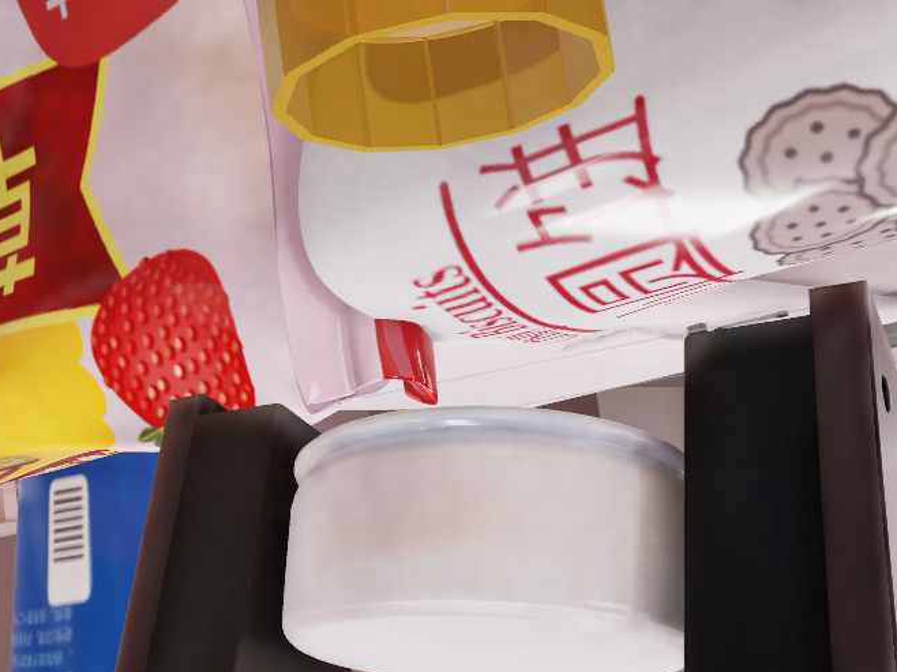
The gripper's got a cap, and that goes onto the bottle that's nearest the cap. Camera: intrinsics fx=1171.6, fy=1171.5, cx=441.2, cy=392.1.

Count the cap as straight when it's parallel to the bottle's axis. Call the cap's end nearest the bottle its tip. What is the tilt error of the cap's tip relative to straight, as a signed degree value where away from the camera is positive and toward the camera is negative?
+16°
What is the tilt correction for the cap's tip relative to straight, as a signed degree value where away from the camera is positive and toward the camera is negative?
-16°
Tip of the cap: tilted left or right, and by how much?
Right by 10°
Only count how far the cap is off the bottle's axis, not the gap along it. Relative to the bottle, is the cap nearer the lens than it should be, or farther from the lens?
Farther
